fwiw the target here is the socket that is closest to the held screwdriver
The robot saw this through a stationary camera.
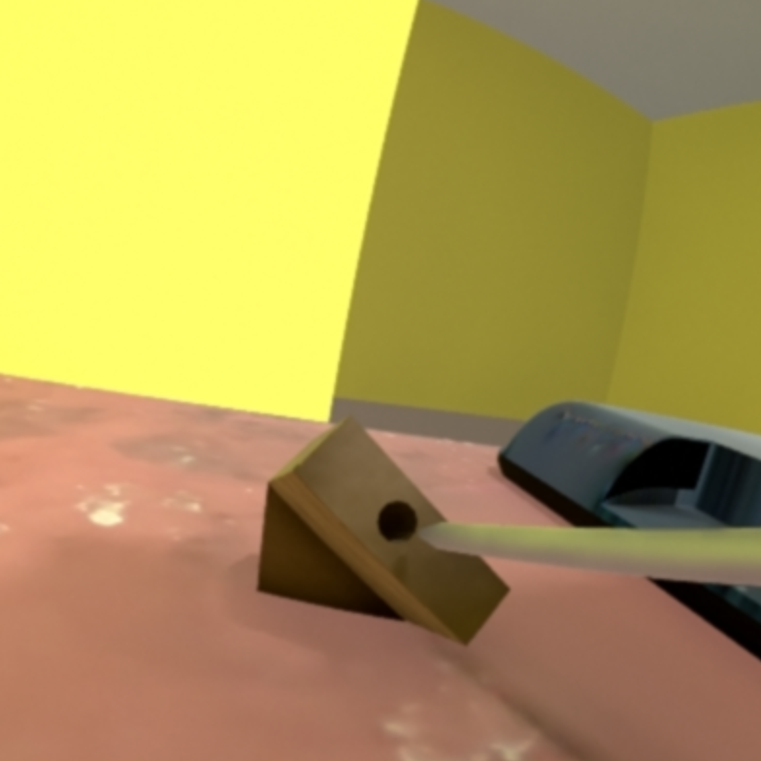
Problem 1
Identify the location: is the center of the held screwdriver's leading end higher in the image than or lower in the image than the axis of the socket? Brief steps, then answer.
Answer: Leading end at (422, 533), socket at (397, 522)
Gap along the axis ≈ 5.1 mm
Pushed straight in, it lands at (410, 532)
Its miss has a component of 10.2 px down in the image
Scale that way ≈ 5.81 px/mm
Offset = 10.2 / 5.81 = 1.8 mm
Answer: Lower

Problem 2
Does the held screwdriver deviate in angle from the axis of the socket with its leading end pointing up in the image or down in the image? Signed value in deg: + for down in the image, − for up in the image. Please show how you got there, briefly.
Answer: Leading end at (422, 533)
30 mm back along its center line: (540, 545)
If it were straight, that would be at (540, 537)
The difference has a component of 7.9 px down in the image
At about 9.04 px/mm, that's 7.9 / 9.04 = 0.9 mm
Its tail end leans asin(0.9 / 30) = 2° that way, so its leading end points up in the image
Answer: -2
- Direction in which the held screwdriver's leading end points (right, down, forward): [-0.39, 0.16, 0.91]
